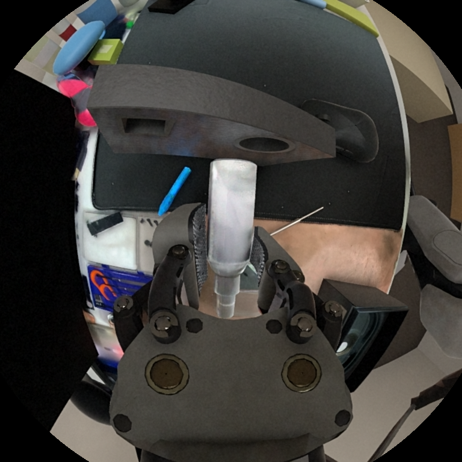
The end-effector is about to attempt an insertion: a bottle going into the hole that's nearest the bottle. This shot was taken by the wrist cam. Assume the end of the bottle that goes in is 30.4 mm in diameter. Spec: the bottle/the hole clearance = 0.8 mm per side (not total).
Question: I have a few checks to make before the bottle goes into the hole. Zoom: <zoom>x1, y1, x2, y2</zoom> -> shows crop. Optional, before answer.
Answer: <zoom>140, 110, 370, 340</zoom>
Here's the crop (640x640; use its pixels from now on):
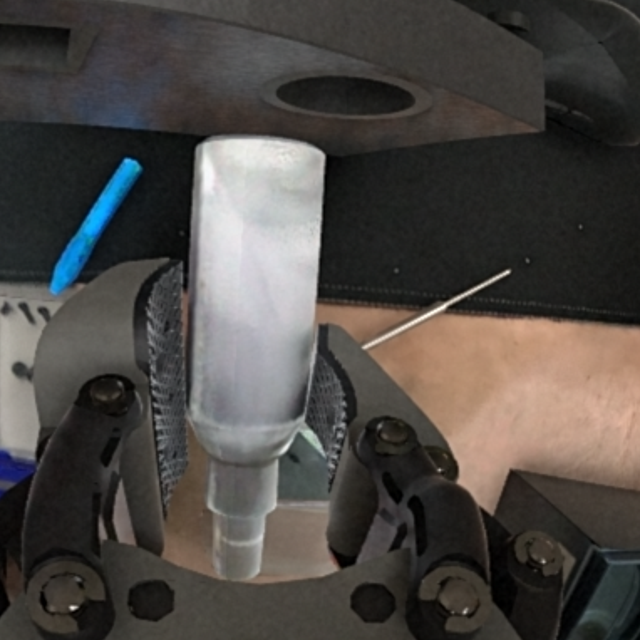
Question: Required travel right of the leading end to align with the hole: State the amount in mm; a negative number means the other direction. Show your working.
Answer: Leading end at (260, 142), hole at (345, 97)
Gap along the axis ≈ 10.8 mm
Pushed straight in, it lands at (262, 99)
Its miss has a component of 82.8 px left
Scale that way ≈ 4.28 px/mm
Offset = 82.8 / 4.28 = 19.3 mm
Answer: 19.3
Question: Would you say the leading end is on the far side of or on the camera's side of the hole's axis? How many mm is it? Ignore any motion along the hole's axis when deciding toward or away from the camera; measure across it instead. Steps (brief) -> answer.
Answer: Leading end at (260, 142), hole at (345, 97)
Gap along the axis ≈ 10.8 mm
Pushed straight in, it lands at (262, 99)
Its miss has a component of 6.8 px away from the camera
Scale that way ≈ 1.14 px/mm
Offset = 6.8 / 1.14 = 6.0 mm
Answer: Far side, 6.0 mm
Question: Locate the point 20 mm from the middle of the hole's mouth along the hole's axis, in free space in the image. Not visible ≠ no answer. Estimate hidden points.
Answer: (341, 182)
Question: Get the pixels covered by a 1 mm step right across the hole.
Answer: 4.4
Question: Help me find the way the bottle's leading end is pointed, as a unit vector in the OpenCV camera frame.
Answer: [0.06, -0.98, -0.18]
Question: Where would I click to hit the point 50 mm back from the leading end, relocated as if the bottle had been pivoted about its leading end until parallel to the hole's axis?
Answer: (249, 348)
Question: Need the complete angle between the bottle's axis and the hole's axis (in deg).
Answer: 0 deg
